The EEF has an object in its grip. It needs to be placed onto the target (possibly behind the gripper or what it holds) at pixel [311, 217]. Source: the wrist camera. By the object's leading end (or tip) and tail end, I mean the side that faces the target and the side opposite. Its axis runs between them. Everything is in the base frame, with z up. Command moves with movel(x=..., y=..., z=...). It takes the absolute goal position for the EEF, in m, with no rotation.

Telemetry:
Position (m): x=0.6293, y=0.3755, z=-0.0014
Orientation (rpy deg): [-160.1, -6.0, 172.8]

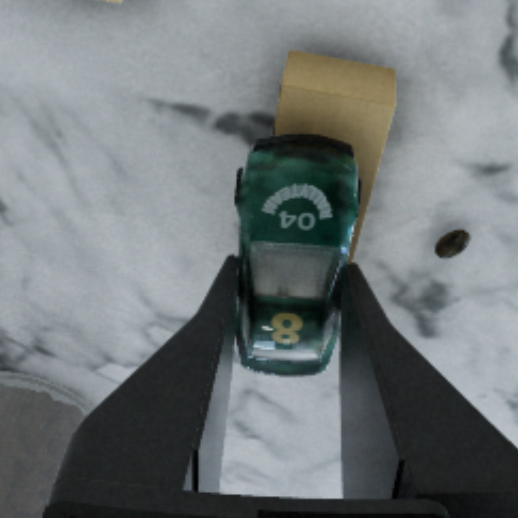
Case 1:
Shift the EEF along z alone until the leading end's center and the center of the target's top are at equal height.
movel(x=0.6293, y=0.3755, z=-0.0050)

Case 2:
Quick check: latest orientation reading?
[-160.1, -6.0, 172.8]
